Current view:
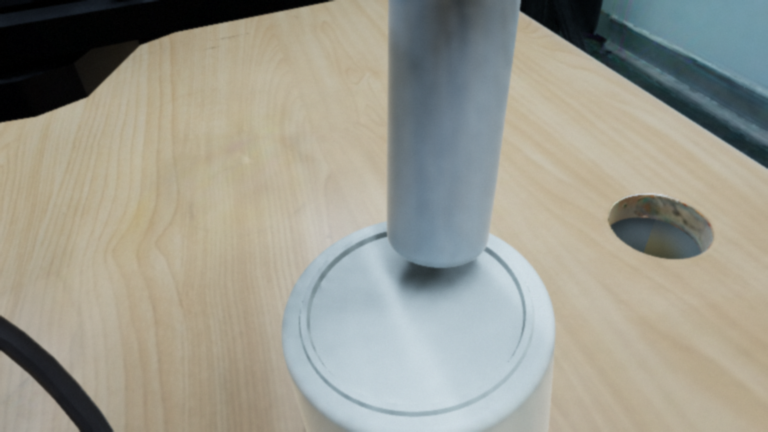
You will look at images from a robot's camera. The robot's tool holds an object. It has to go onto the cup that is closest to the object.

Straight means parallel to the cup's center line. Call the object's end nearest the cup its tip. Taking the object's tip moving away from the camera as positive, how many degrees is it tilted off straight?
-9°

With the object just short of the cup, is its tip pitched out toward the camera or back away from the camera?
Out toward the camera

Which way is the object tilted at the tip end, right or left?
Left

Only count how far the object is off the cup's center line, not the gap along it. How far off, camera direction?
11.5 mm too far from the camera.

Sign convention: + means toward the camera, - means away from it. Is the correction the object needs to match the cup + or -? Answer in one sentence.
The correction is +.
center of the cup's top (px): (414, 305)
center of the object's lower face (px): (436, 239)
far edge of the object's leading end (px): (433, 212)
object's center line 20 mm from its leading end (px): (441, 165)
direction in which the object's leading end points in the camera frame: [0.00, 0.84, 0.54]
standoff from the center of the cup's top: 10.7 mm
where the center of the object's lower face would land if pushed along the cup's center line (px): (437, 268)
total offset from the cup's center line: 13.2 mm
